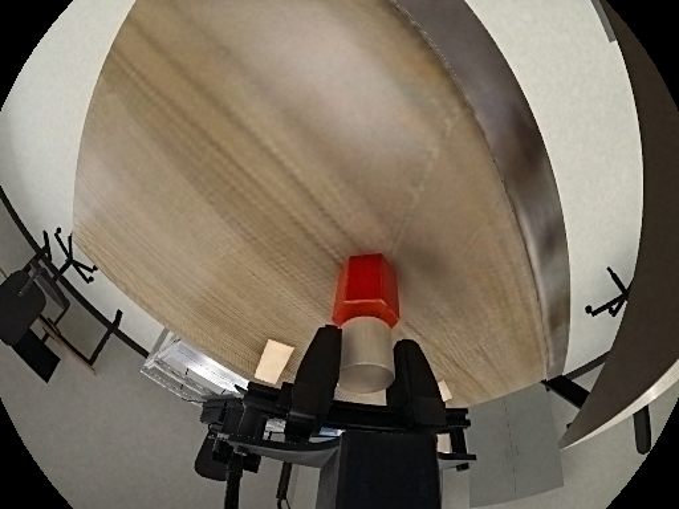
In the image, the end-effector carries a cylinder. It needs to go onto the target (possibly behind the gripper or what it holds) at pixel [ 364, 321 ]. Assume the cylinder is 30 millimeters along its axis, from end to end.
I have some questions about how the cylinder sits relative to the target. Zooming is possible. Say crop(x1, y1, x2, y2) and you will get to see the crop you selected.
crop(280, 270, 420, 410)
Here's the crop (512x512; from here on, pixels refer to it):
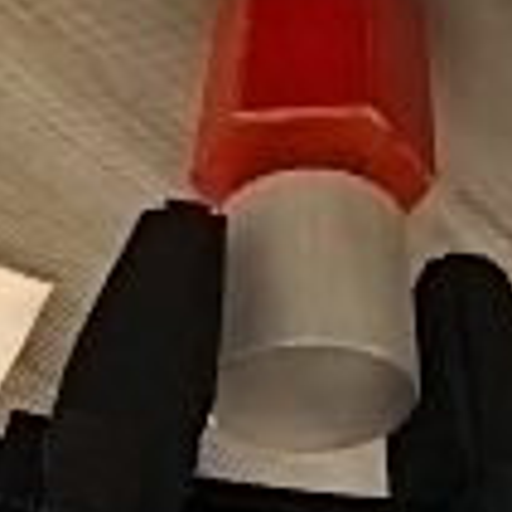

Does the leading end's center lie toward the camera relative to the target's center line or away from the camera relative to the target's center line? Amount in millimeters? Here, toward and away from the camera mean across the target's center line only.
Toward, 4.1 mm

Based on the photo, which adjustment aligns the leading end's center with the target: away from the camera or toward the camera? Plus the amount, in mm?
Away, 4.1 mm

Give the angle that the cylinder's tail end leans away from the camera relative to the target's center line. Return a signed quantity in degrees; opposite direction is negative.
-8

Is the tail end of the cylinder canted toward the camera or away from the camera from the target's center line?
Toward

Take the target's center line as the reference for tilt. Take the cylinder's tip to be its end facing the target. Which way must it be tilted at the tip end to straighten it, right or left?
right
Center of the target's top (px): [310, 188]
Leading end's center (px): [310, 235]
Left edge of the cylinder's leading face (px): [214, 231]
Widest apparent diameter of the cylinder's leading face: 192 px
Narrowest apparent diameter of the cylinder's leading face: 126 px
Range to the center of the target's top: 15.3 cm
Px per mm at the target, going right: 6.1
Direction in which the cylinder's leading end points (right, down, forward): [0.08, -0.51, 0.85]
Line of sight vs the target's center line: 54 deg
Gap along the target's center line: 11.9 mm
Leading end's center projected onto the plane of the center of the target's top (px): [314, 173]
